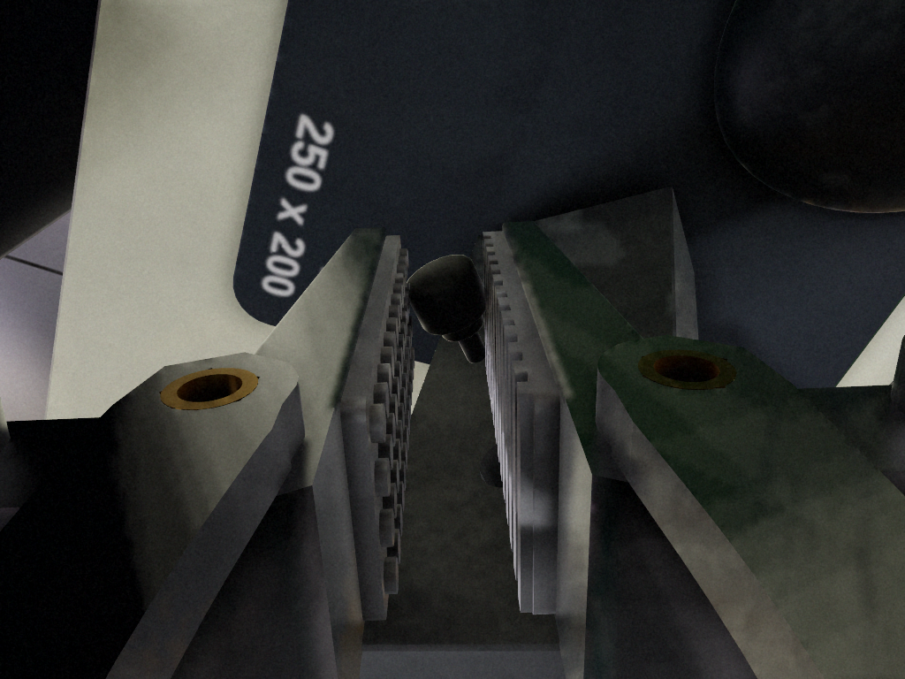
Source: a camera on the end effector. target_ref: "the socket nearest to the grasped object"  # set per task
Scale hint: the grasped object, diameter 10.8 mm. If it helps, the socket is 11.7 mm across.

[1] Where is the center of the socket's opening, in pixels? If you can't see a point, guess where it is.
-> (510, 461)
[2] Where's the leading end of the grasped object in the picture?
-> (478, 357)
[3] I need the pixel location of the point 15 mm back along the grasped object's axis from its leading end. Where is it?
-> (440, 280)
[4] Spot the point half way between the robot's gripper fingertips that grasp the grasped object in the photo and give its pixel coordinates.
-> (448, 308)
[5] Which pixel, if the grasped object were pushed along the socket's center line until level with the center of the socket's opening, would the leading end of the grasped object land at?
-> (530, 464)
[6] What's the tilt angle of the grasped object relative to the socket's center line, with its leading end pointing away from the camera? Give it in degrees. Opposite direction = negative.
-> 0
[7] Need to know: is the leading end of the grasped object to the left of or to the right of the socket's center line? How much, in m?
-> Right, 0.0028 m
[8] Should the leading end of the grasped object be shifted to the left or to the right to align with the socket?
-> Left
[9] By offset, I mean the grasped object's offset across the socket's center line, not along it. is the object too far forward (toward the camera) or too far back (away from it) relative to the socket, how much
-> too far forward, 2.9 mm
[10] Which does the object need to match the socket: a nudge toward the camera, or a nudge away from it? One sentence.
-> It needs a nudge away from the camera.
